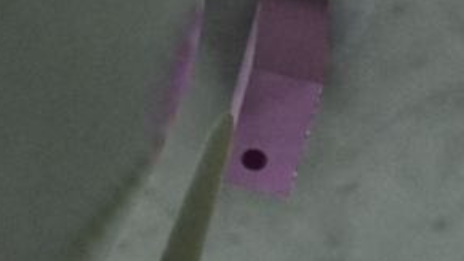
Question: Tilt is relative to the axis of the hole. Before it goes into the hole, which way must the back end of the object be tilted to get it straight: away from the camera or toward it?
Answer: The back end must be tilted 17.1° away from the camera.
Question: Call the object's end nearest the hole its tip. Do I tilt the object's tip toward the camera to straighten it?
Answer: Yes.
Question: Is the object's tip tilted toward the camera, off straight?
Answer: No.
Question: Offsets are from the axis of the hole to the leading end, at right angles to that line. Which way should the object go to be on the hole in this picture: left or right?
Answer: right
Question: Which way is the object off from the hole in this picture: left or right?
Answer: left
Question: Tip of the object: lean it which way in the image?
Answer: Left
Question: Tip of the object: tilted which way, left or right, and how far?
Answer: 2.3° to the right
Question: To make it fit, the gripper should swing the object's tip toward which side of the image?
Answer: Left
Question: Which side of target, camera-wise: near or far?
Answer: Near.
